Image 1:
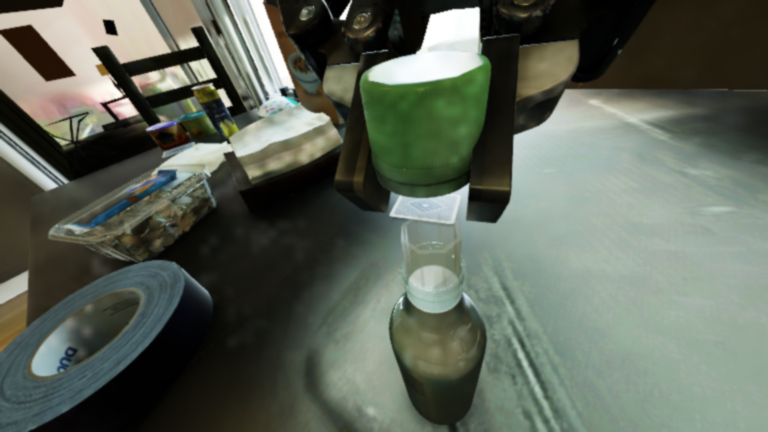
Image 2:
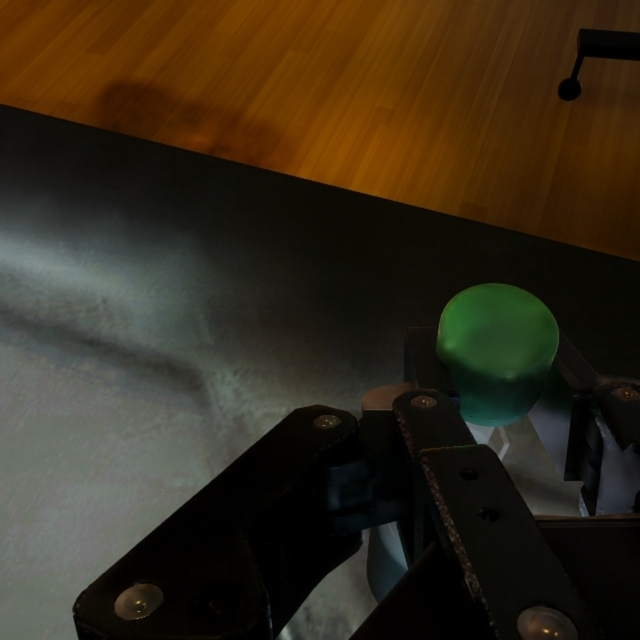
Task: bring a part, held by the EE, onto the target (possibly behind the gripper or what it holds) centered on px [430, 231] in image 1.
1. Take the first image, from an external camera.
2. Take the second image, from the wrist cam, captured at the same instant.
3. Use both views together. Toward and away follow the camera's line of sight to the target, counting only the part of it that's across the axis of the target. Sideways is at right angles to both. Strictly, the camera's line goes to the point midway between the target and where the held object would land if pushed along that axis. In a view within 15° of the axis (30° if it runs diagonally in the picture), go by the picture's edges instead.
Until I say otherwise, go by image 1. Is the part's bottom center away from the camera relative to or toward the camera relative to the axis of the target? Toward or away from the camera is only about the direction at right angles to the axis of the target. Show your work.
Image 1: bottom at (424, 167), target at (430, 231)
Image 2: bottom at (485, 380), target at (470, 438)
Let g be the gap along the axis, d the offset away from image 1's camera, and s the offset to the right in image 1
s ≈ -0.4 mm
In image 1 it looks 16.2 mm out along the axis: 0.72 g + 0.7 d = 16.2
In image 2 it looks 14.1 mm out along the axis: 0.43 g - 0.7 d - 0.57 s = 14.1
Solving: g = 26.1 mm, d = -3.8 mm
Answer: toward
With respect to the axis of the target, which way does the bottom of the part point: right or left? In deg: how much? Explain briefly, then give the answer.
Bottom at (424, 167)
20 mm back along its center line: (422, 81)
If it were straight, that would be at (418, 80)
The difference has a component of 3.3 px right
At about 5.08 px/mm, that's 3.3 / 5.08 = 0.6 mm
Its top leans asin(0.6 / 20) = 2° that way, so its bottom points left
Answer: left, 2 degrees
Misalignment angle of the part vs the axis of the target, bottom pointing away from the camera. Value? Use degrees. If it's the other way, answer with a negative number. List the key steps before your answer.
If it were straight, the part would be seen about 60° from end-on
It's seen about 57° from end-on
Its top leans 60 - 57 = 3° toward the camera, so its bottom points away from the camera
Answer: 3
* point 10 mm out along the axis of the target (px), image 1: (429, 207)
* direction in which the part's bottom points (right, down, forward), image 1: [0.14, 0.72, 0.68]
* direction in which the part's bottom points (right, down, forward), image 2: [0.07, 0.59, 0.81]
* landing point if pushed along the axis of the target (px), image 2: (467, 426)
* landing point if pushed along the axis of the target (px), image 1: (429, 239)
